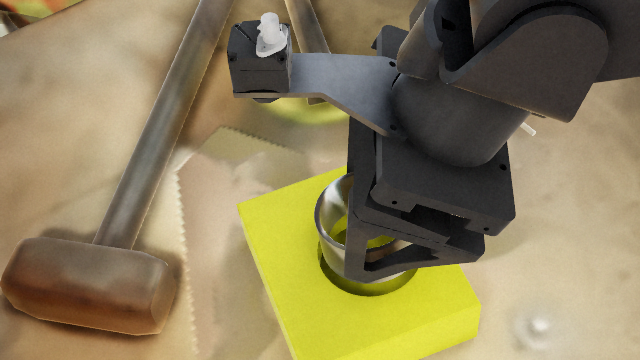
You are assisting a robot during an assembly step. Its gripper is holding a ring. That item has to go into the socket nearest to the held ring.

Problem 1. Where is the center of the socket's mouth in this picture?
(369, 249)
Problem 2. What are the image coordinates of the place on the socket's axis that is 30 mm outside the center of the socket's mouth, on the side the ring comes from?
(367, 220)
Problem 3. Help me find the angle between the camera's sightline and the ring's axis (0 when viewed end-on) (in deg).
36
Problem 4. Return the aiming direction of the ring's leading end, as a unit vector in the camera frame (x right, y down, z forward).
[0.15, 0.63, 0.76]
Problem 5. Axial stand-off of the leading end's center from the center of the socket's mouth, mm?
4.1 mm
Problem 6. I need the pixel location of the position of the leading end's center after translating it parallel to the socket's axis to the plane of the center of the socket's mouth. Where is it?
(372, 245)
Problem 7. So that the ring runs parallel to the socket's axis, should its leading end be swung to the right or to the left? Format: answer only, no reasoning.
Left
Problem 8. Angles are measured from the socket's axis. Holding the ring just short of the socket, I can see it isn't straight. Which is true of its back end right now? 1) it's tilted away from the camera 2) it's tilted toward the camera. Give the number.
1
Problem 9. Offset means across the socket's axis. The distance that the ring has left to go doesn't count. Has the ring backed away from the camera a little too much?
Yes
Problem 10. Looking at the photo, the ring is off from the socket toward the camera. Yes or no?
No
